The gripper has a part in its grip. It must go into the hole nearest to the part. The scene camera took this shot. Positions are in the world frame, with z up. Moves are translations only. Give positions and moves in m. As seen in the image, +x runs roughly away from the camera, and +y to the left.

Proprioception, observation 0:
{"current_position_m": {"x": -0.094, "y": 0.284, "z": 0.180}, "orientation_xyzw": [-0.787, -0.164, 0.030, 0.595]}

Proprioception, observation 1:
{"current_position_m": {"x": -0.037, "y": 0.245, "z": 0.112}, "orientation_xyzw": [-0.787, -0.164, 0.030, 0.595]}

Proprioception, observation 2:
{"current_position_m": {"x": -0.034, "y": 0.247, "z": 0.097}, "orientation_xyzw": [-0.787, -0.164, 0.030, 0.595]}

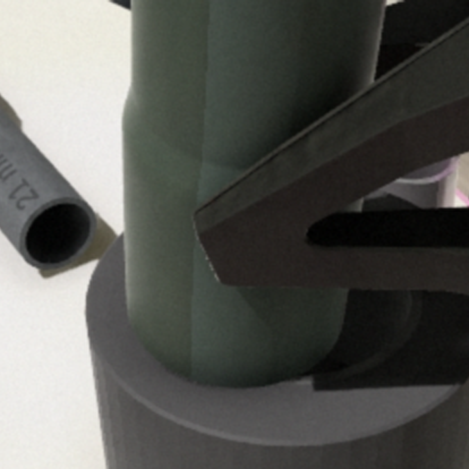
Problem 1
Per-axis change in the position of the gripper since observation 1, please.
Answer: {"x": 0.003, "y": 0.002, "z": -0.015}
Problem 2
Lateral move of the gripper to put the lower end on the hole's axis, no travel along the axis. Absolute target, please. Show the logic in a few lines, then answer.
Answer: Now at {"x": -0.034, "y": 0.247, "z": 0.097}
Move by {"x": 0.007, "y": -0.009, "z": 0.000}
x: -0.034 + 0.007 = -0.027
y: 0.247 - 0.009 = 0.238
z: 0.097 + 0.000 = 0.097
So: {"x": -0.027, "y": 0.238, "z": 0.097}
